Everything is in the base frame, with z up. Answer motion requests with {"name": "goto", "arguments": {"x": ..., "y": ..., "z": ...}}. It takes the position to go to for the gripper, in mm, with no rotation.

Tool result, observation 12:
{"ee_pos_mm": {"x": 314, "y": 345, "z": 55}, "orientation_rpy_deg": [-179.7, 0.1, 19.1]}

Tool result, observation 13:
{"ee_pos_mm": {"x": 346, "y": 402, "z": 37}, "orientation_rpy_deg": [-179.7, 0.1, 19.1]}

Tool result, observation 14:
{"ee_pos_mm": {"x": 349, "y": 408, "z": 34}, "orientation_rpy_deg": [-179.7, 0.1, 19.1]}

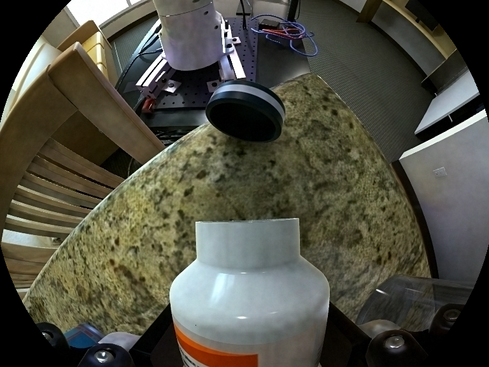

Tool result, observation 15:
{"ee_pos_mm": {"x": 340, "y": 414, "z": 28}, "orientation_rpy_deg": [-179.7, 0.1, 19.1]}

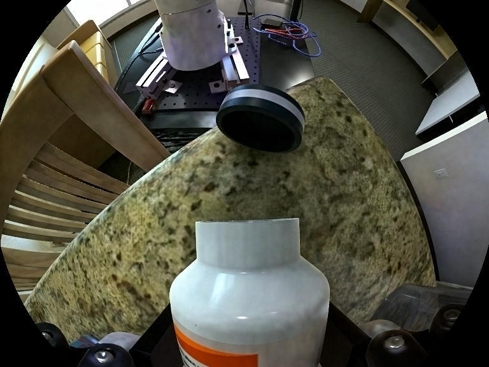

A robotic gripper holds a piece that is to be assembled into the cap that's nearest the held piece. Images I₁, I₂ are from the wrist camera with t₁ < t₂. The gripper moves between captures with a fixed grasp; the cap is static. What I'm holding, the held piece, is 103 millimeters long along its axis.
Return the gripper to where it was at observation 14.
{"name": "goto", "arguments": {"x": 349, "y": 408, "z": 34}}
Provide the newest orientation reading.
[-179.7, 0.1, 19.1]
